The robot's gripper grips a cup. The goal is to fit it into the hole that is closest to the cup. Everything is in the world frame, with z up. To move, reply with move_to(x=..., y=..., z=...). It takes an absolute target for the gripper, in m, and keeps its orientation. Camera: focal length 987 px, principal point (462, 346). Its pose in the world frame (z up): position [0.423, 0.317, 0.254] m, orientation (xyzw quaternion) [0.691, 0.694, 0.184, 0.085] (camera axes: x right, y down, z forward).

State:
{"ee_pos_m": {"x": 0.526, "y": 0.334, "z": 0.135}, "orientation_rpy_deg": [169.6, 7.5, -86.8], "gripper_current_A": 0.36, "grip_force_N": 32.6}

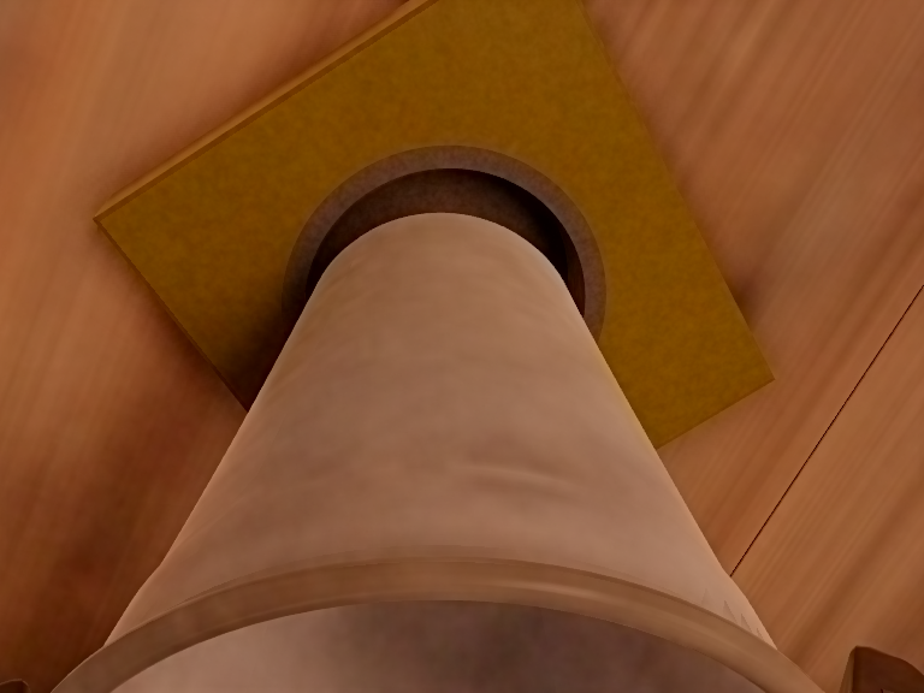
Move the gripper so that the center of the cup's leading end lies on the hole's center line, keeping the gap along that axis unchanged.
move_to(x=0.527, y=0.337, z=0.135)
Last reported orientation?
[169.6, 7.5, -86.8]
